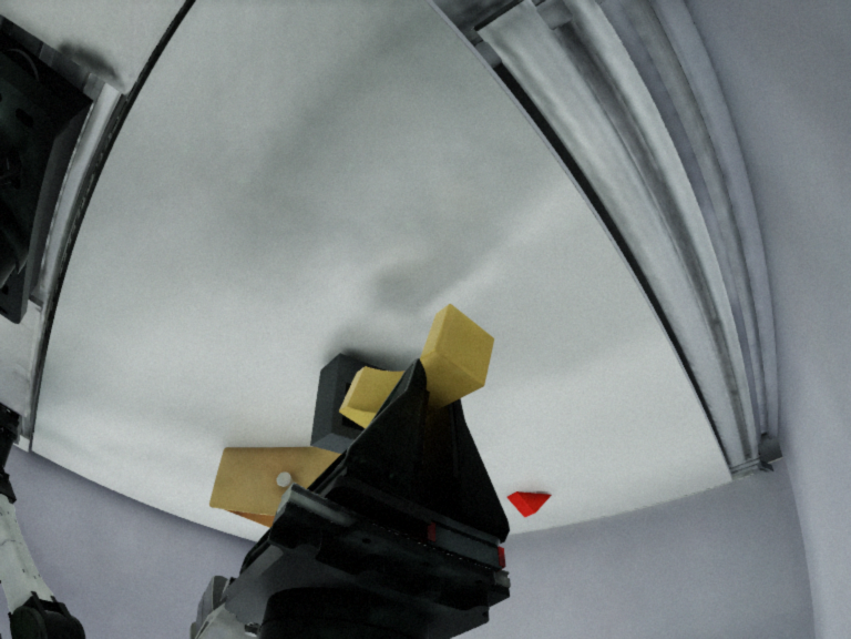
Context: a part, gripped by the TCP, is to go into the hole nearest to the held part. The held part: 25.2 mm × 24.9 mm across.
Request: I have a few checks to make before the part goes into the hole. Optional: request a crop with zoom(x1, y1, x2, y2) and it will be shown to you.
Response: zoom(230, 300, 480, 550)
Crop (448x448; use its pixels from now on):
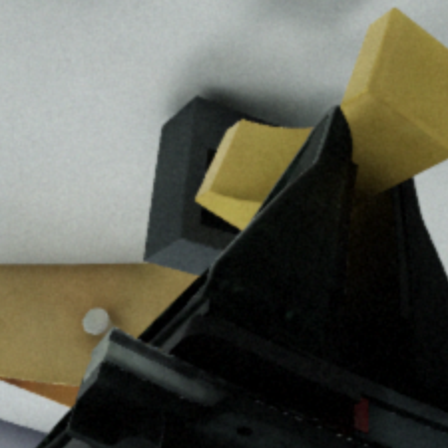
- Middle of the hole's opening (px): [240, 196]
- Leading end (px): [246, 188]
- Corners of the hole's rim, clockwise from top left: [208, 147], [277, 171], [273, 244], [200, 223]
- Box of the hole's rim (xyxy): [200, 147, 277, 244]
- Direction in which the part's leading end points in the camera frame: [-0.59, 0.44, 0.67]
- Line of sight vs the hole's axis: 36.6 degrees
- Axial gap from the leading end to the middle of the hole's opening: 25.8 mm
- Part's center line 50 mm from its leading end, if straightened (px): [356, 117]
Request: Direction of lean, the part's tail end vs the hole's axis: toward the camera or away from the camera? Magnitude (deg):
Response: Toward, 1.8 degrees
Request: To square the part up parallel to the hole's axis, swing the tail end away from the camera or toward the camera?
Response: Away
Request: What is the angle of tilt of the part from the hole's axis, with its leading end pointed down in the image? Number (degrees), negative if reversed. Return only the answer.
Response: -1.0
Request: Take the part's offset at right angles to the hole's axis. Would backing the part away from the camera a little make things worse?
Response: No
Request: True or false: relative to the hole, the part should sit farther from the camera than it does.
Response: True
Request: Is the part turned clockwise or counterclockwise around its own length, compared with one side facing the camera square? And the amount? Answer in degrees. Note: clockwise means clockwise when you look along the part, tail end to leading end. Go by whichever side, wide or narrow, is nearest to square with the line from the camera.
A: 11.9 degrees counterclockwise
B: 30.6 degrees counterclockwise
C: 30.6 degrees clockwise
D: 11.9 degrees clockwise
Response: B
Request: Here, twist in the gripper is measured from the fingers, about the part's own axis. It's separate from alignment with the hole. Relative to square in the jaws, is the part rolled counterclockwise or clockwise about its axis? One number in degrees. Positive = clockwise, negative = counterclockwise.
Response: 2.2
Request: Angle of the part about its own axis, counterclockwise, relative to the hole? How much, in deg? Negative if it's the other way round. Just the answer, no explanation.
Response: -16.7
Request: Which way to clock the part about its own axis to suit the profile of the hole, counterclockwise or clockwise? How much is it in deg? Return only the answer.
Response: Counterclockwise, 16.7 degrees
